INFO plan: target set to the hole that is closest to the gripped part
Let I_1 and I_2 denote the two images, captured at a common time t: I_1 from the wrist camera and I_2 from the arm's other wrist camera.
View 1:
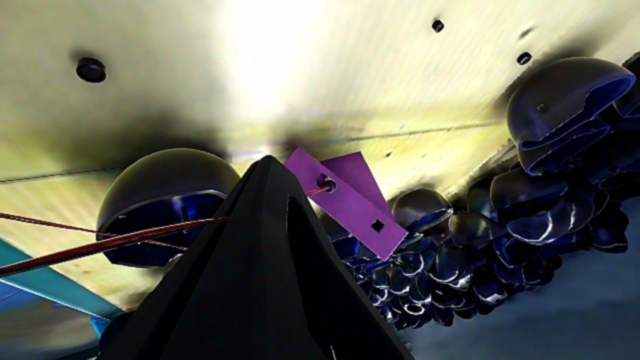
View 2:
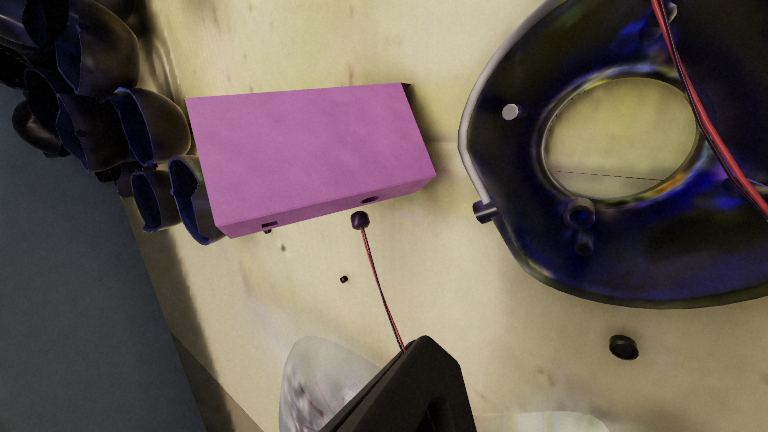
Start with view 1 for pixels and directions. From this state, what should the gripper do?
Tilt the gripped part's rear end 5° right and 14° up in the image, pivoting on its leading end. Shift the gripped part 4.9 mm left and 2.8 mm up in the image. Then slide it straight in.

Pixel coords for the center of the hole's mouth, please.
(322, 181)

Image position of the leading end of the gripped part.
(331, 185)

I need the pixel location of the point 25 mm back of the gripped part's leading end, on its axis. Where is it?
(315, 189)

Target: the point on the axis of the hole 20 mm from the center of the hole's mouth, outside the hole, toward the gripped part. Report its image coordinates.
(313, 172)

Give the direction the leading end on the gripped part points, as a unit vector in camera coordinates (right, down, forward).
[0.28, -0.05, 0.96]

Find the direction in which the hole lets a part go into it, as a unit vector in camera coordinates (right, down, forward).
[0.20, 0.19, 0.96]

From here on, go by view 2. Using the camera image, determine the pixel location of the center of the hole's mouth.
(370, 199)

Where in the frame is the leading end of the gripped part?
(358, 213)

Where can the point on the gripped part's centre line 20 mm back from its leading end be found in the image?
(375, 267)

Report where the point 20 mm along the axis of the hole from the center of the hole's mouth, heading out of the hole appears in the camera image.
(388, 253)

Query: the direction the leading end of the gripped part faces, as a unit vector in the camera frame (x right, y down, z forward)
[-0.31, -0.86, 0.40]

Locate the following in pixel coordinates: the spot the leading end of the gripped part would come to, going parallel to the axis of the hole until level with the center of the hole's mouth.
(355, 204)

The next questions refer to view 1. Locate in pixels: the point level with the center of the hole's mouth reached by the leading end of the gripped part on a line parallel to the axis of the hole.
(332, 186)
